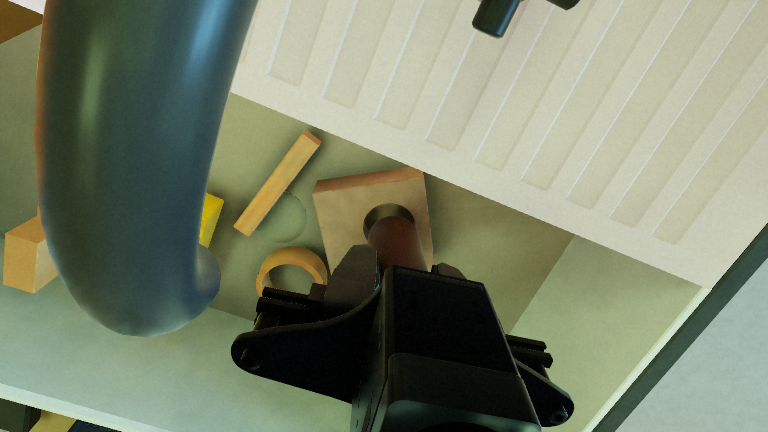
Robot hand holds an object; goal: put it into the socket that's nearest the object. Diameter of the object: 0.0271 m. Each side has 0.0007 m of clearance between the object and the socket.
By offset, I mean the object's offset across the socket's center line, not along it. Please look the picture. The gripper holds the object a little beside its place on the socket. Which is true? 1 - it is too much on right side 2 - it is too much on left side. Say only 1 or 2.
1
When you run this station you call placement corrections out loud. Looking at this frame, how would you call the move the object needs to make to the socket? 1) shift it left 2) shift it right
1
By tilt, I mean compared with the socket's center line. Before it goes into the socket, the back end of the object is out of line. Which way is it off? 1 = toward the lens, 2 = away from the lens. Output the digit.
1
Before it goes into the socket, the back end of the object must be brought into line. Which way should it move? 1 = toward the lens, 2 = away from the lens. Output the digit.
2
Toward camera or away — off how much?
4 mm away from the camera.
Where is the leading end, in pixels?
(393, 239)
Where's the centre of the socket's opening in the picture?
(389, 227)
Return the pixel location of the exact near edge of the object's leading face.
(392, 215)
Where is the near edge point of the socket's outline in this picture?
(388, 203)
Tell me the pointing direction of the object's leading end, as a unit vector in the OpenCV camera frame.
[-0.02, -0.30, 0.95]
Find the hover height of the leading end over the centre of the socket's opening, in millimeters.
5 mm
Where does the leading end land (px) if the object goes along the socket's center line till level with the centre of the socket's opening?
(393, 234)
